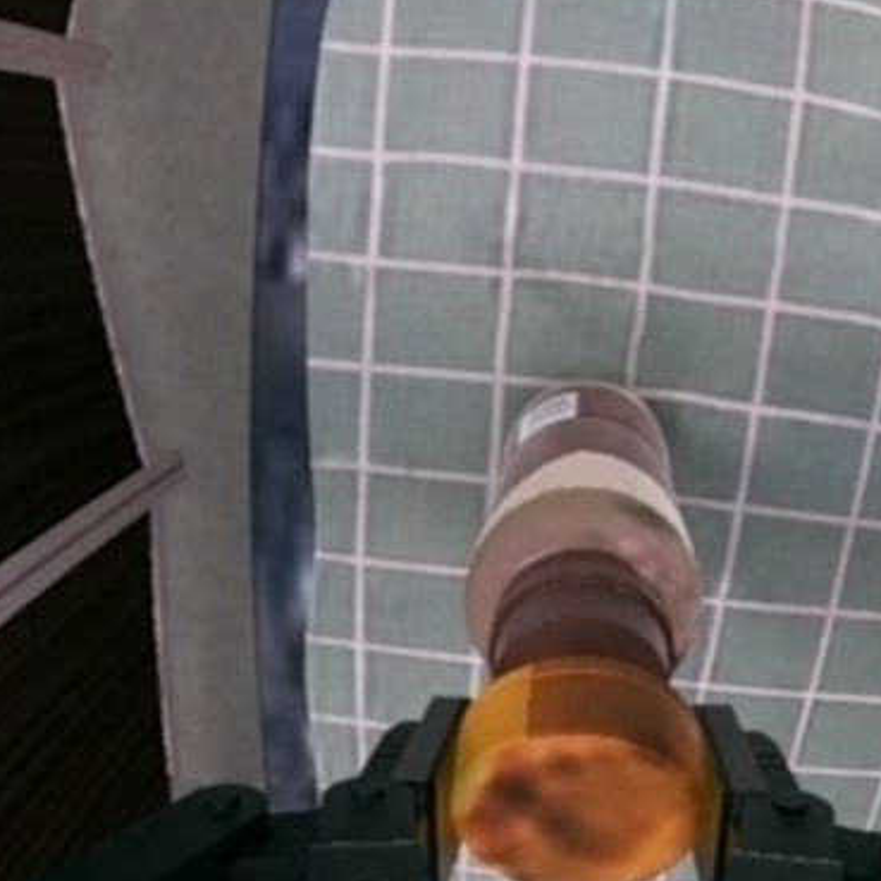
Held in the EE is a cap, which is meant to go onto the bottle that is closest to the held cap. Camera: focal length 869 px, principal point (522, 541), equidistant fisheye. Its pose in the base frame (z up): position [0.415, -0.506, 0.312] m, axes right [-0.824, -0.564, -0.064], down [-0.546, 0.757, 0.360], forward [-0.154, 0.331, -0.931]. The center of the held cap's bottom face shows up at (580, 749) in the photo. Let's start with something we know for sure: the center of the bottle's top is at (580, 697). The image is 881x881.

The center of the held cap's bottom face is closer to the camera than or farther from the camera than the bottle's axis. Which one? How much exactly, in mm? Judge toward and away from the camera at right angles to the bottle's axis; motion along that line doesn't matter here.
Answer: 3.6 mm closer

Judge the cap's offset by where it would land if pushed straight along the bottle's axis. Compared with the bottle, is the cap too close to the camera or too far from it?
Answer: Too close

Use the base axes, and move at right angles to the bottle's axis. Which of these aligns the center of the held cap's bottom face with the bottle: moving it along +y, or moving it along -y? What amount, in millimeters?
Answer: 3.0 mm +y

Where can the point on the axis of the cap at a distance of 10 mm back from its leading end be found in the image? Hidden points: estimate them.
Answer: (579, 794)

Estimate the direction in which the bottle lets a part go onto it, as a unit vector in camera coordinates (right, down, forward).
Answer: [0.06, -0.36, 0.93]

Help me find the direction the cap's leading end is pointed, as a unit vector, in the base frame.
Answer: [0.09, -0.15, -0.98]

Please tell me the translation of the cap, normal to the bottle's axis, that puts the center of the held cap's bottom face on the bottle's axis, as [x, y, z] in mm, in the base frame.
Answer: [-2.0, 3.0, 0.0]

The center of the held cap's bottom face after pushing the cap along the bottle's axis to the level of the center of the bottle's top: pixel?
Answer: (581, 680)

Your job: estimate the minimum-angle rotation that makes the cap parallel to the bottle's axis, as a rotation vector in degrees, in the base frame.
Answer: [9, 5, 0]

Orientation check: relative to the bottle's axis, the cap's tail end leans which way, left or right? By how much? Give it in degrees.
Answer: 1° left

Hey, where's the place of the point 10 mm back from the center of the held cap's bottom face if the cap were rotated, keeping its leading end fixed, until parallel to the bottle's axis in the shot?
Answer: (580, 785)

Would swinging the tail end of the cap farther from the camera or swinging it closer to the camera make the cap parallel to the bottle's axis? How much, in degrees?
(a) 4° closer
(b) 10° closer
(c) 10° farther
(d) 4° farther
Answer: b
